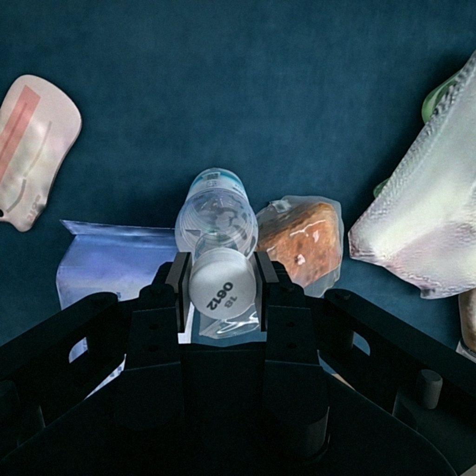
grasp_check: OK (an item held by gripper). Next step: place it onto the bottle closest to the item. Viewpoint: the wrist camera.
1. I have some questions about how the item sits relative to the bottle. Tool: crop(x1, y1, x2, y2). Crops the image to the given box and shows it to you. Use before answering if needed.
crop(170, 180, 310, 320)
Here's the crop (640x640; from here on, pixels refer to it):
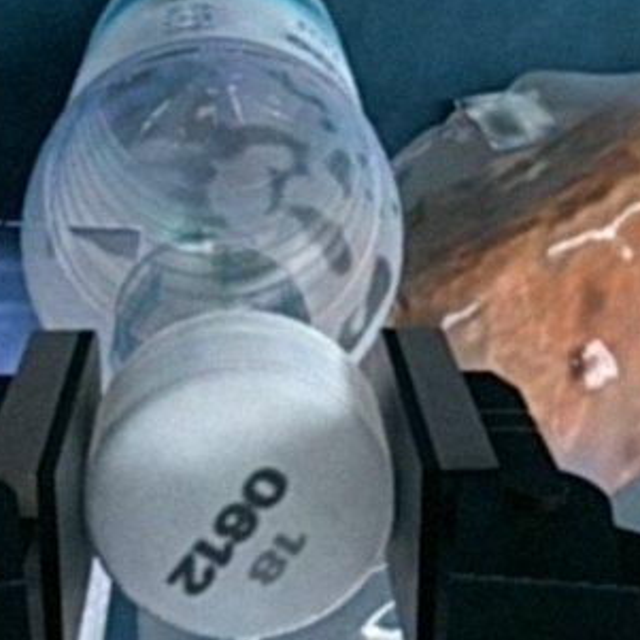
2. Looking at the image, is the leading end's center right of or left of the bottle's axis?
right
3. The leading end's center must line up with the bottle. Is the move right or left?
left
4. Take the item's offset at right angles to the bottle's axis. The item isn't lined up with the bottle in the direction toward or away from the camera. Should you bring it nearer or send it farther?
Farther
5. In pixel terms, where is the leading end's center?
(238, 436)
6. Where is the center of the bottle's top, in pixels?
(211, 375)
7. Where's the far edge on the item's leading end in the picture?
(238, 558)
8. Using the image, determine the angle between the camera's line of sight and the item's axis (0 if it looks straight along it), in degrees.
28
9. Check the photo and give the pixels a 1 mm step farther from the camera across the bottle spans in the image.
7.3
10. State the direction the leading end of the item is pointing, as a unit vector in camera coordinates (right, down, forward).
[-0.05, -0.36, 0.93]
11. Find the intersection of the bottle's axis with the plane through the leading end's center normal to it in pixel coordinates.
(209, 470)
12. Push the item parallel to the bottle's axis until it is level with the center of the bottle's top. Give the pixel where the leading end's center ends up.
(236, 344)
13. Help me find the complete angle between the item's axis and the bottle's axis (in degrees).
1
